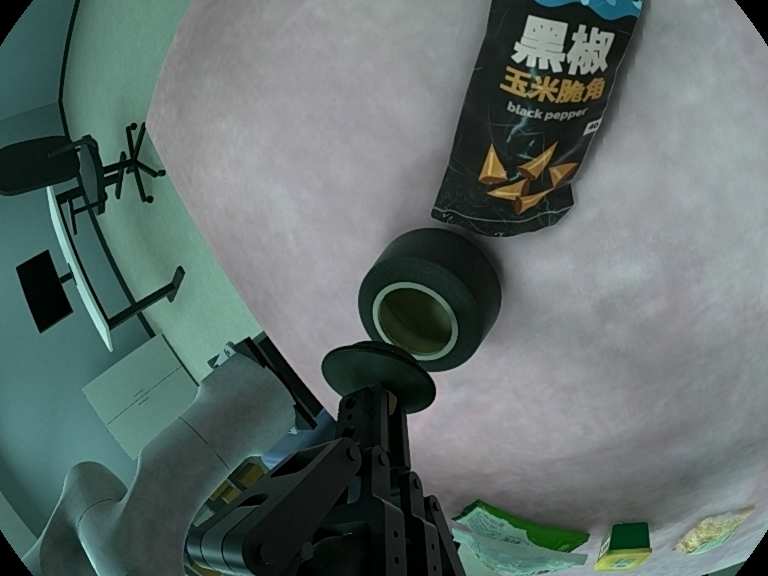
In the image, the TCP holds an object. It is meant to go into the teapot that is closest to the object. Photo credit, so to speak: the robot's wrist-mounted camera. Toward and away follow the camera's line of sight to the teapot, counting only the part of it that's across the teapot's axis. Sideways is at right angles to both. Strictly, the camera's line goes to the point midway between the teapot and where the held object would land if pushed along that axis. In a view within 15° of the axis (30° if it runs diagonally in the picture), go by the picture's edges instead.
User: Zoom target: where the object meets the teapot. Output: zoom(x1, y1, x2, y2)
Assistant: zoom(310, 270, 490, 450)
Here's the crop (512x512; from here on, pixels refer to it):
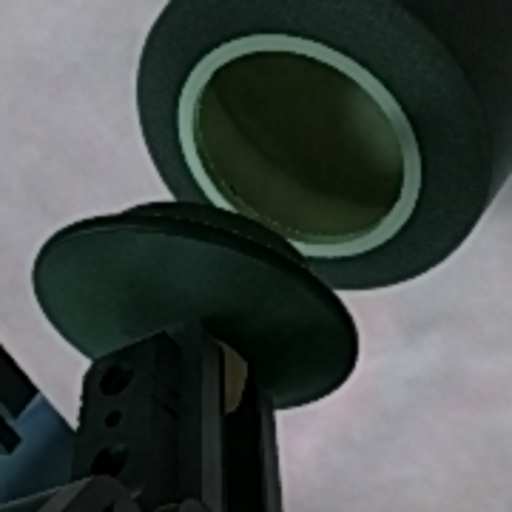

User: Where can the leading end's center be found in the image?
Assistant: (207, 273)

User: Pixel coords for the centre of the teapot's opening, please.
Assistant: (293, 154)

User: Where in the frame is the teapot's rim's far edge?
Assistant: (246, 219)

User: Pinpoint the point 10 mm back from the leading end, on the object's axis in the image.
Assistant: (193, 317)

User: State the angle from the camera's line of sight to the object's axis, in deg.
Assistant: 57°

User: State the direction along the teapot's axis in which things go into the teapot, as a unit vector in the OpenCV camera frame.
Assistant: [0.45, -0.44, 0.78]

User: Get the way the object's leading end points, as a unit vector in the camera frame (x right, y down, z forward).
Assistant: [0.25, -0.64, 0.73]

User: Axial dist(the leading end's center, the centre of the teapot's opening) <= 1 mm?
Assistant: No

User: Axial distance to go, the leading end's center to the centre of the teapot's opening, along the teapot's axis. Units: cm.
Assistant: 4.22 cm

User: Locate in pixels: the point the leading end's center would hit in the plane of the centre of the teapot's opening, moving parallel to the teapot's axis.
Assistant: (293, 154)

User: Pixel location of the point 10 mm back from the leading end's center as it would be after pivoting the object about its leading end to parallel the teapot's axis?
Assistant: (182, 307)

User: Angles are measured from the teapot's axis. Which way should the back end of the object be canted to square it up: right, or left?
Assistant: It should be canted left.

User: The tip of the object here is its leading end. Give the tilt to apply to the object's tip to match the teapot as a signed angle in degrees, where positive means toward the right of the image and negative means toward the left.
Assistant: +15°

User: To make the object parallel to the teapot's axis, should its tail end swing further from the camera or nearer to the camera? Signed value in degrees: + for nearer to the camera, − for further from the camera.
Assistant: 6

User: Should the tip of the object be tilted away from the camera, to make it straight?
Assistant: Yes
